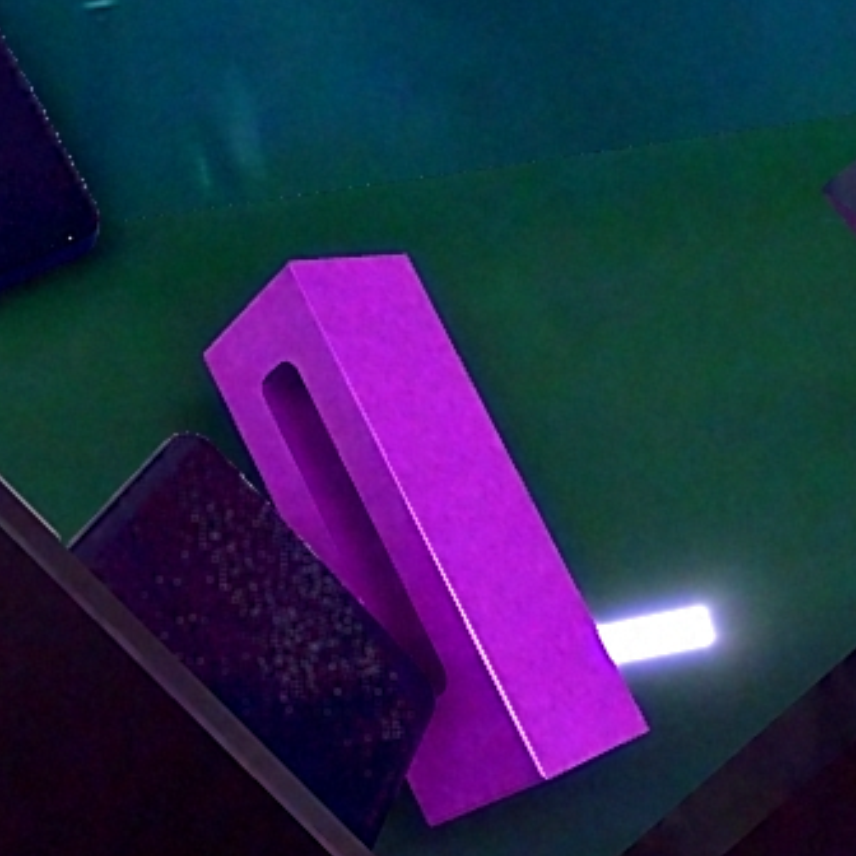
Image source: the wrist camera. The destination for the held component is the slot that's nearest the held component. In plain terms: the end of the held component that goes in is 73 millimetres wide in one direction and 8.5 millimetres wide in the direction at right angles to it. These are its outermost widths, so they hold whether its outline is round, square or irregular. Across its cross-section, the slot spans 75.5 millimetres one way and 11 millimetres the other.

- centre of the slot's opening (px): (352, 530)
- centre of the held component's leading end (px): (308, 567)
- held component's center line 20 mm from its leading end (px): (273, 621)
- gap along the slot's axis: 18.1 mm
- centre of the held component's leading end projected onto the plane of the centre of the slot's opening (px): (370, 551)
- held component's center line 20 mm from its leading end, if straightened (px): (234, 587)
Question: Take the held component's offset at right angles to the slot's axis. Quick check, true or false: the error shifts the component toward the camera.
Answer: True
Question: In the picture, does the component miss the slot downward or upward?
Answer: It misses downward in the picture.
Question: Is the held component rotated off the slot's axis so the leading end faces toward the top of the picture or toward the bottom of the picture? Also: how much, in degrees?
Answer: 23° up
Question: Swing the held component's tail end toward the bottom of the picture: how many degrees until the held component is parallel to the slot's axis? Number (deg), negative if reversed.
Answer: -23
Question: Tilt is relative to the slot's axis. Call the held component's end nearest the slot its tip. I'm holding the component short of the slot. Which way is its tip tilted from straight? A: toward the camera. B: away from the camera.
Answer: B
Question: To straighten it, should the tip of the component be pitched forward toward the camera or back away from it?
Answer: The tip should be pitched forward toward the camera.
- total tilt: 28°
